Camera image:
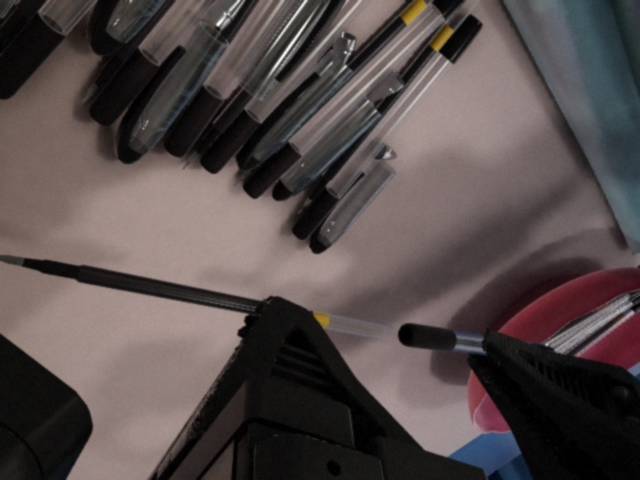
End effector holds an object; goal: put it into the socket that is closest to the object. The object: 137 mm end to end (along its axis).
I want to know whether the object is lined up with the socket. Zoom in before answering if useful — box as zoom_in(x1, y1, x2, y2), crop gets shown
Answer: zoom_in(310, 270, 420, 380)
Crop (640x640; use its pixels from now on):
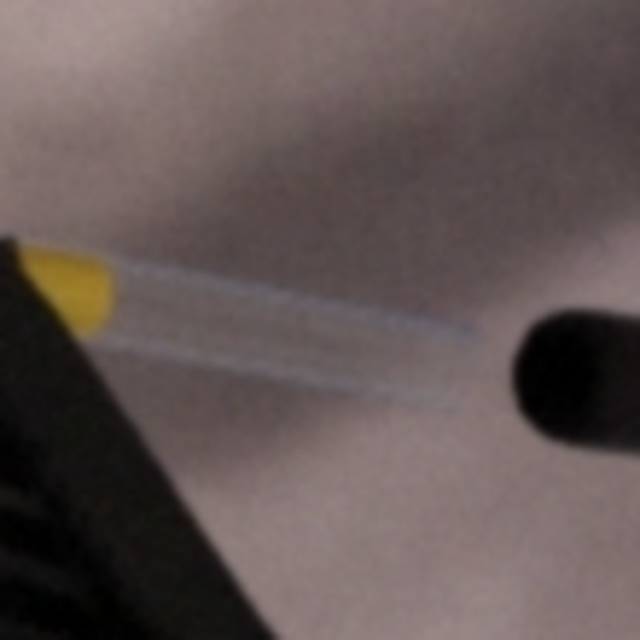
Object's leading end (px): [466, 370]
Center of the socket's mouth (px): [558, 374]
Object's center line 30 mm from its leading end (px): [102, 299]
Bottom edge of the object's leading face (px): [459, 413]
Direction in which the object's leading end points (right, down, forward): [0.81, 0.24, 0.54]
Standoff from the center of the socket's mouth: 8.7 mm
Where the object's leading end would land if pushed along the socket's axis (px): [553, 385]
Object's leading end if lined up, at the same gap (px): [470, 360]
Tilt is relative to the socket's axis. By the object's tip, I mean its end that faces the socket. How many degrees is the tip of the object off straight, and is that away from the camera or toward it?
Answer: 5°, toward the camera
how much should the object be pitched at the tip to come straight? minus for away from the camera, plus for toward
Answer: -5°
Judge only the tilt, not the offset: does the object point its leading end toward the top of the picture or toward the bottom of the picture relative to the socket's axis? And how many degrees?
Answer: Down, 1°
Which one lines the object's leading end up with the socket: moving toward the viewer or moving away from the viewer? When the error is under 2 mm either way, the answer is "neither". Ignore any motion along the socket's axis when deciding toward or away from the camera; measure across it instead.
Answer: neither
